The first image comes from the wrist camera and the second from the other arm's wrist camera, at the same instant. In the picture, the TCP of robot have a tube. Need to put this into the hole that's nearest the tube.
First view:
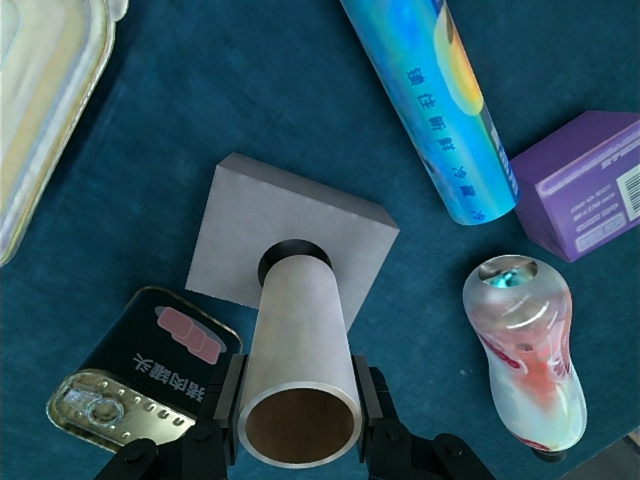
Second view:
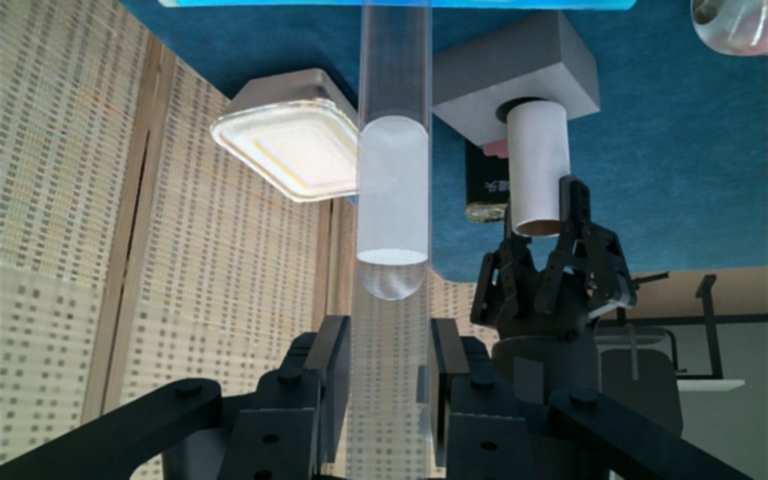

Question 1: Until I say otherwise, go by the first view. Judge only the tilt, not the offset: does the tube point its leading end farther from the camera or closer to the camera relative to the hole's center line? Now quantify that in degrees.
0°
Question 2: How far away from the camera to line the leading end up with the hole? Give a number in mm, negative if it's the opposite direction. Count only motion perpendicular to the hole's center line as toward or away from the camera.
-9.3
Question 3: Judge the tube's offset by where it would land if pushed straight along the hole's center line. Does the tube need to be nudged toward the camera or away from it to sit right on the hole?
Toward it
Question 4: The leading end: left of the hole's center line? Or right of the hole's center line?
Right
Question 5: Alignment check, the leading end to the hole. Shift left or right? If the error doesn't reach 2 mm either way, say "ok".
Left
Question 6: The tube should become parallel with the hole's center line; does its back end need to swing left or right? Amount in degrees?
0°
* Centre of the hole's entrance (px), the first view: [295, 273]
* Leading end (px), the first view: [300, 287]
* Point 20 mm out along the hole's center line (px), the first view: [294, 290]
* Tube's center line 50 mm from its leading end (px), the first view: [300, 341]
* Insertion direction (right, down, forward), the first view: [-0.05, -0.40, 0.91]
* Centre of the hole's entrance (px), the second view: [524, 111]
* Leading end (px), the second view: [536, 115]
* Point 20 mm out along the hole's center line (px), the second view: [526, 134]
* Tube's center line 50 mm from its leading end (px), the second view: [539, 172]
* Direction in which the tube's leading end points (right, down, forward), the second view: [0.02, -0.95, 0.30]
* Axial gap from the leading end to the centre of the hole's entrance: 1.8 mm
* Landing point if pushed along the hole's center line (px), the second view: [536, 113]
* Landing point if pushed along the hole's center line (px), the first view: [300, 286]
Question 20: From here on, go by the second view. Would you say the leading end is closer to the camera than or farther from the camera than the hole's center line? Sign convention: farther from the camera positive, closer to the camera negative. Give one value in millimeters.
4.8
